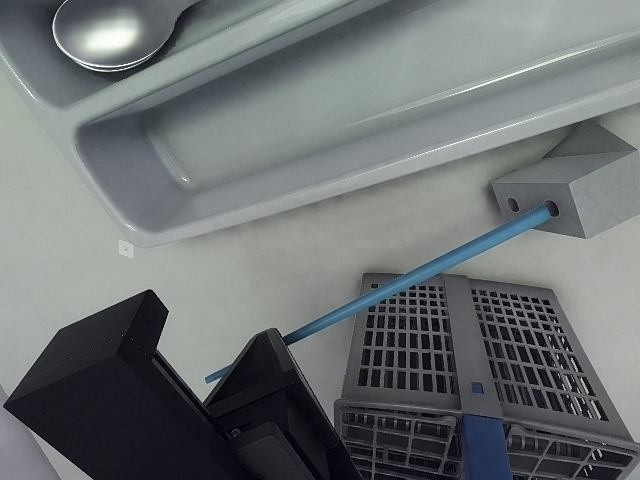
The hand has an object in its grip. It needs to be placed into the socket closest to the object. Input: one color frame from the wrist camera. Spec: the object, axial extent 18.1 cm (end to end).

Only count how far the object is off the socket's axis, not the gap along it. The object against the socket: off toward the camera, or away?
toward the camera
